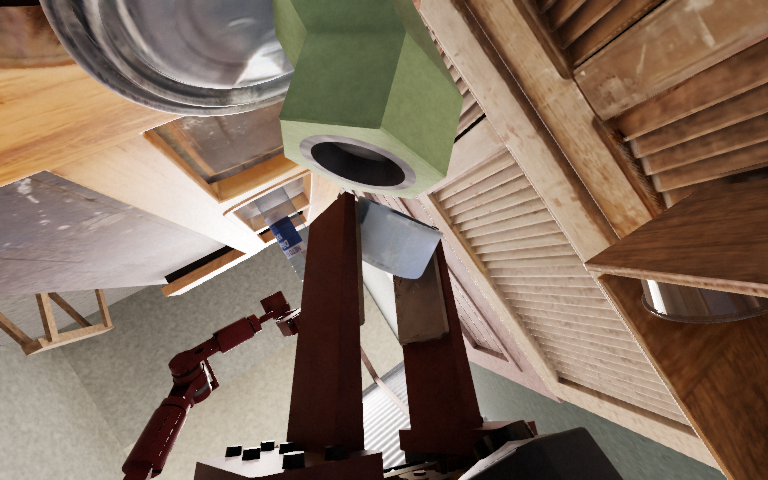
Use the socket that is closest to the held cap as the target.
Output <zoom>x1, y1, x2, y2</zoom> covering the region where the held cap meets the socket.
<zoom>200, 0, 590, 390</zoom>
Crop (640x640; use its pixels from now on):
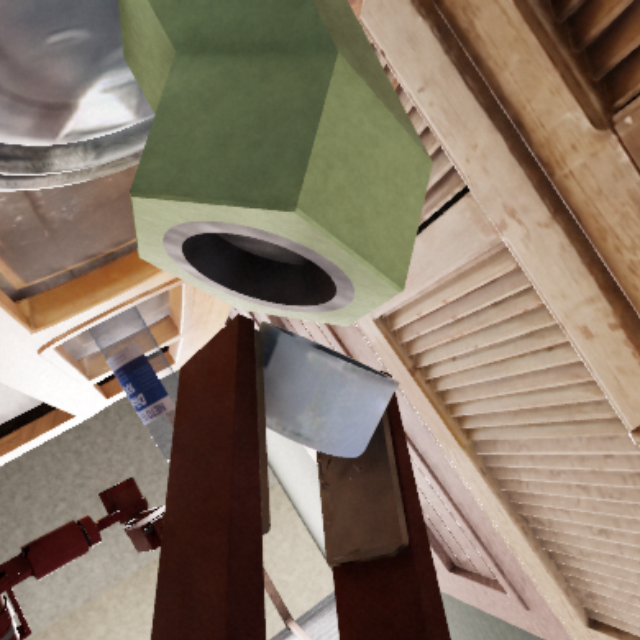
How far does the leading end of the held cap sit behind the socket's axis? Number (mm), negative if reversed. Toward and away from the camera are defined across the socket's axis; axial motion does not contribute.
0.9
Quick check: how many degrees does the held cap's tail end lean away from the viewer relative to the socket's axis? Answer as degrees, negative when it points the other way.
18
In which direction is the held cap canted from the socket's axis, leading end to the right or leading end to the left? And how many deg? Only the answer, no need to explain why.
9° right
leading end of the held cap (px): (330, 351)
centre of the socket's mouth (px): (259, 274)
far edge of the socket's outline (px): (259, 299)
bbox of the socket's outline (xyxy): [181, 232, 336, 306]
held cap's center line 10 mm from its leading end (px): (311, 395)
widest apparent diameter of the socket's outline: 162 px
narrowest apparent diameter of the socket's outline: 58 px
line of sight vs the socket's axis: 69°
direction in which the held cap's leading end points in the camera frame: [0.40, -0.90, -0.14]
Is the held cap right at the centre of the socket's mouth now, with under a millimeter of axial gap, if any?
no
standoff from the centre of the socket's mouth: 11.8 mm
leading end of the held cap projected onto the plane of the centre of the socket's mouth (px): (344, 298)
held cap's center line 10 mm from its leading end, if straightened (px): (319, 397)
